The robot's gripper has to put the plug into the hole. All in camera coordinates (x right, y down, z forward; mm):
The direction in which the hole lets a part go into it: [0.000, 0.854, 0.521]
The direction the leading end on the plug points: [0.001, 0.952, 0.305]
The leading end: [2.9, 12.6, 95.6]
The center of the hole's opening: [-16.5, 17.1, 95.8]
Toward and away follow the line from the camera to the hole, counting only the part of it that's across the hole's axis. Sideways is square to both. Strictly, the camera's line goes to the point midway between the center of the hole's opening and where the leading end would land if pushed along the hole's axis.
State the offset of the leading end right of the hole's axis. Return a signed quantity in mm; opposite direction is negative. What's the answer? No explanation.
19.5

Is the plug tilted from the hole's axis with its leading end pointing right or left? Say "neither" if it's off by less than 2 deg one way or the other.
neither

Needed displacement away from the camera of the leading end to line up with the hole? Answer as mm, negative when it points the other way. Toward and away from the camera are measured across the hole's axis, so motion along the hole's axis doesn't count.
-0.4

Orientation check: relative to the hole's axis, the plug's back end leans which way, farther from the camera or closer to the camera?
farther
